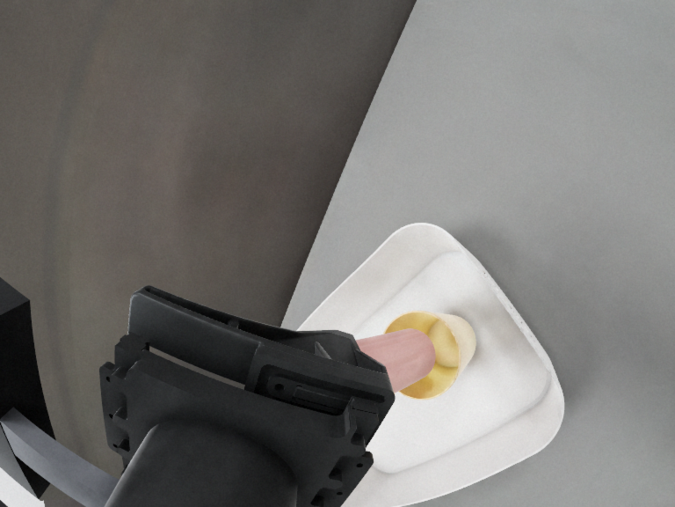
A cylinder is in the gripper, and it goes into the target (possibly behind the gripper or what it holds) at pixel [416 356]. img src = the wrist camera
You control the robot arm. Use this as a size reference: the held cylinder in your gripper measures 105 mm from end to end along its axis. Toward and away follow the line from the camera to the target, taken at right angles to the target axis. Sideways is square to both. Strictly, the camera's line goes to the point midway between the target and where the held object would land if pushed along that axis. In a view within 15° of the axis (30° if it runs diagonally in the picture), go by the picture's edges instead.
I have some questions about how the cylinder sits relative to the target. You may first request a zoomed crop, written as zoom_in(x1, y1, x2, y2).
zoom_in(310, 270, 470, 430)
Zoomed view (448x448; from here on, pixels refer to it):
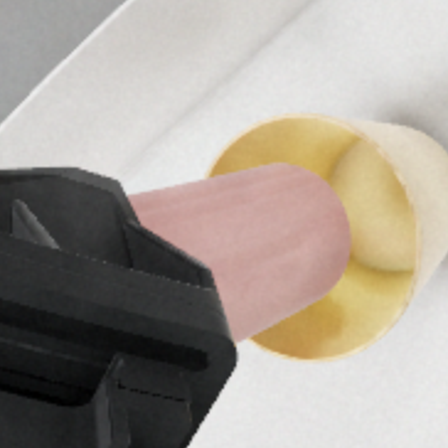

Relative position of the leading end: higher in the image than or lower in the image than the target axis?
higher

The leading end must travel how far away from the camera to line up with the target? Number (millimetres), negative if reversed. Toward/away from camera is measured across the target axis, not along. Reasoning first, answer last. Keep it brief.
Leading end at [283, 236], target at [298, 241]
Gap along the axis ≈ 0.5 mm
Pushed straight in, it lands at [284, 235]
Its miss has a component of 11.4 px farther from the camera
Scale that way ≈ 2.95 px/mm
Offset = 11.4 / 2.95 = 3.9 mm
Final answer: -3.9
